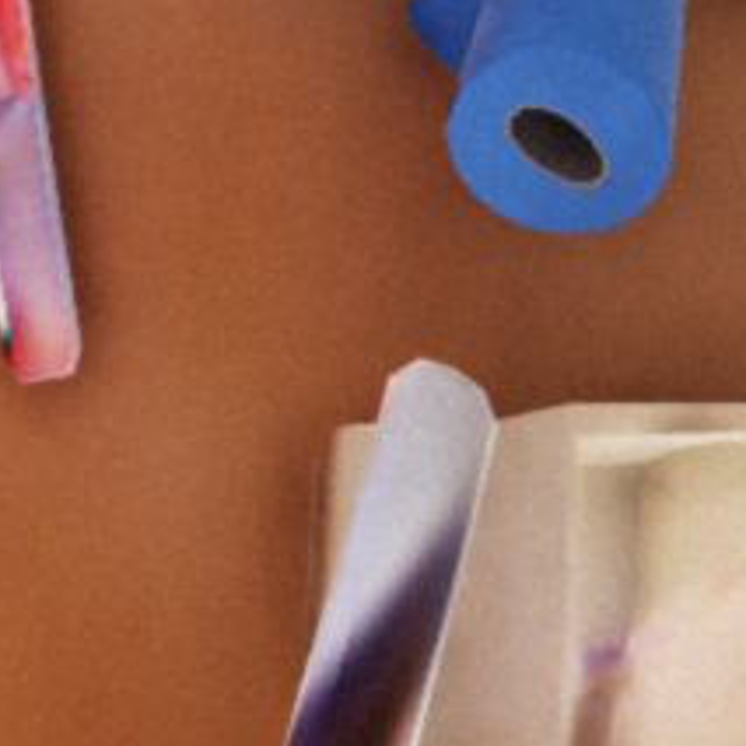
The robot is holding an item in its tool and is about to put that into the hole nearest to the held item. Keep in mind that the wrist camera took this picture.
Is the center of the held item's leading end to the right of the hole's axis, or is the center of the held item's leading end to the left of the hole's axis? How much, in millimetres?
Left, 4 mm

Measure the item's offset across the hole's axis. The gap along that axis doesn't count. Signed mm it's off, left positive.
4 mm

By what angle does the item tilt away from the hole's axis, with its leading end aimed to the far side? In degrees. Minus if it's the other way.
-15

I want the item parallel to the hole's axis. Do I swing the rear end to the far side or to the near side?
Near side

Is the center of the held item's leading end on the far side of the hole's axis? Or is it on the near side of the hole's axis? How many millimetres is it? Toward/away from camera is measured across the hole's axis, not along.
0 mm

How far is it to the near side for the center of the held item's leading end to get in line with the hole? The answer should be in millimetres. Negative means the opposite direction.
0
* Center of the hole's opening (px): [557, 146]
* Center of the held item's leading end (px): [450, 379]
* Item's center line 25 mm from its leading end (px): [367, 697]
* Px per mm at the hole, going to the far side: 8.9
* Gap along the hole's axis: 33 mm
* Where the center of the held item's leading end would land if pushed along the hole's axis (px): [514, 131]
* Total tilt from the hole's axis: 15 degrees
